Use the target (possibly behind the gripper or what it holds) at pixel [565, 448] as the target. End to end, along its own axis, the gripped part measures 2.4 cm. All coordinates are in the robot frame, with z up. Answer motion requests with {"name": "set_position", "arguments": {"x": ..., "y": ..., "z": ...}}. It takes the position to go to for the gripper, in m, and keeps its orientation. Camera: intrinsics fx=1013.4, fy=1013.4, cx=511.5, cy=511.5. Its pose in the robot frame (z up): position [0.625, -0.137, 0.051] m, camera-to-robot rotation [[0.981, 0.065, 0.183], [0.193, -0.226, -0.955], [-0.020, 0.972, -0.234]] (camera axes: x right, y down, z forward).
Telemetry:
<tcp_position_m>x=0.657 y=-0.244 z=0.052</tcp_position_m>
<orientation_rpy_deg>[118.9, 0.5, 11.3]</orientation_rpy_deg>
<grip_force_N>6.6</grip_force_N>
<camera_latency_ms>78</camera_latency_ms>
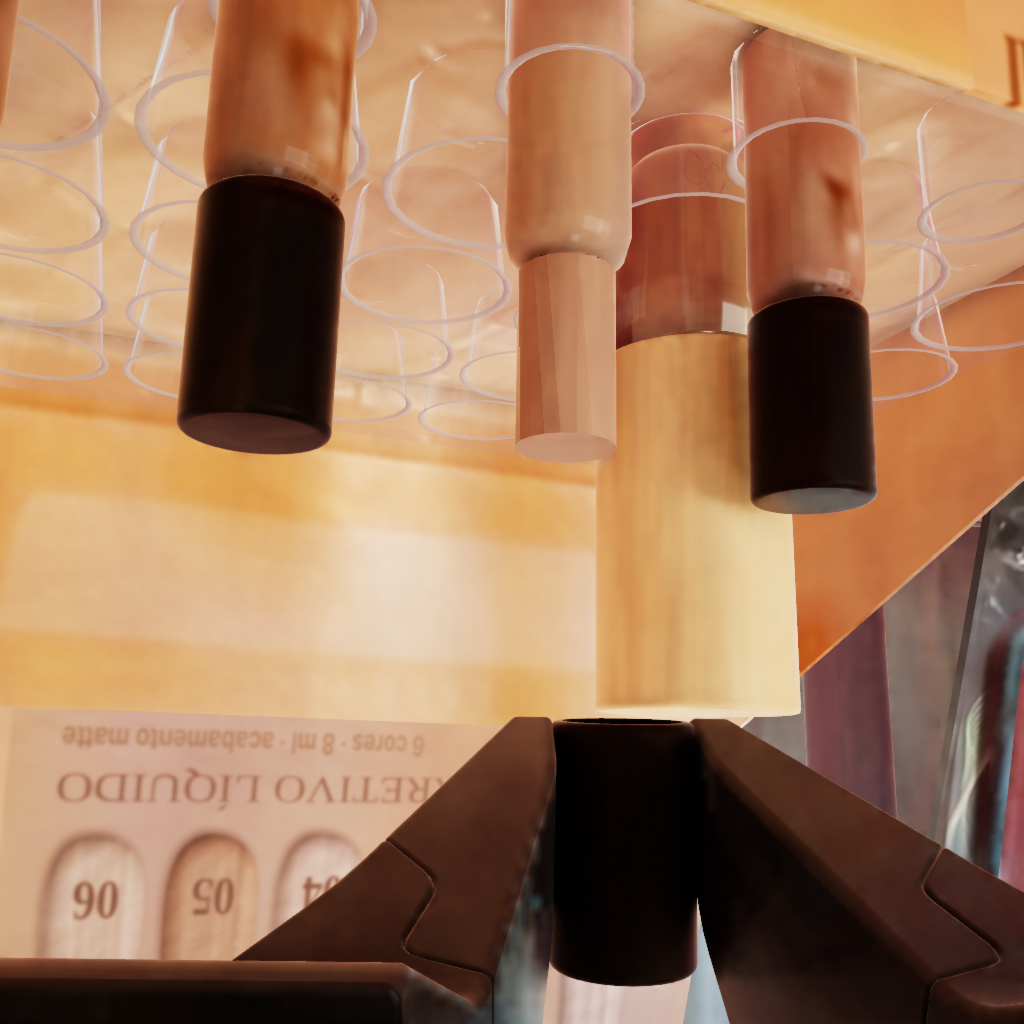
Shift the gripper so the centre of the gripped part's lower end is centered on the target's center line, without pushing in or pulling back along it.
{"name": "set_position", "arguments": {"x": 0.651, "y": -0.244, "z": 0.052}}
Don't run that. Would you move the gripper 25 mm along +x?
{"name": "set_position", "arguments": {"x": 0.682, "y": -0.244, "z": 0.052}}
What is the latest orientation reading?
[118.9, 0.5, 11.3]
